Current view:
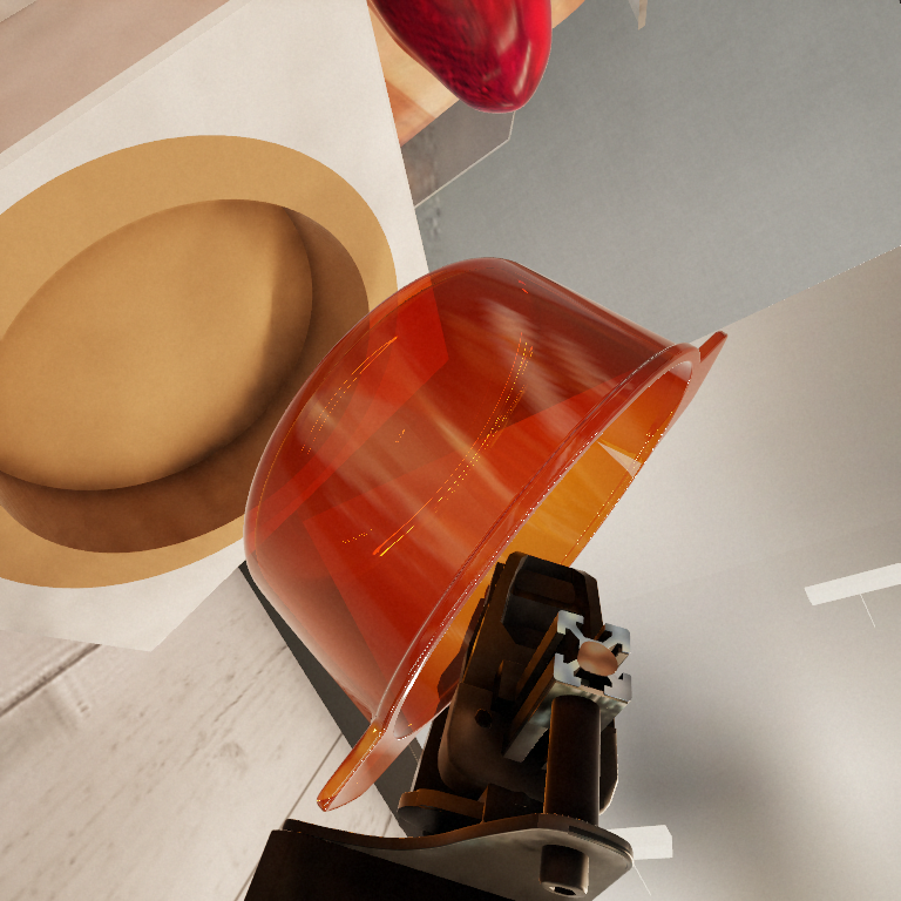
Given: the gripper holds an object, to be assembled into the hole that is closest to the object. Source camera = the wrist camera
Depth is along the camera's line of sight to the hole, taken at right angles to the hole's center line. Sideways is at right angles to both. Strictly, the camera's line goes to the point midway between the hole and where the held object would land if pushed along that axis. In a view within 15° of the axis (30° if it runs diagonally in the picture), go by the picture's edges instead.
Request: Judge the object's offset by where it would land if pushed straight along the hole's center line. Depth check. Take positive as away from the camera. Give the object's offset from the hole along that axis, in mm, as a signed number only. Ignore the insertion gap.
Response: +8.5
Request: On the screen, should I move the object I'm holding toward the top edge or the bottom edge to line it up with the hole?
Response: bottom
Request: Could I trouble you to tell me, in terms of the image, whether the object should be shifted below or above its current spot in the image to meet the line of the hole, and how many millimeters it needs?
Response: Below, 19.0 mm
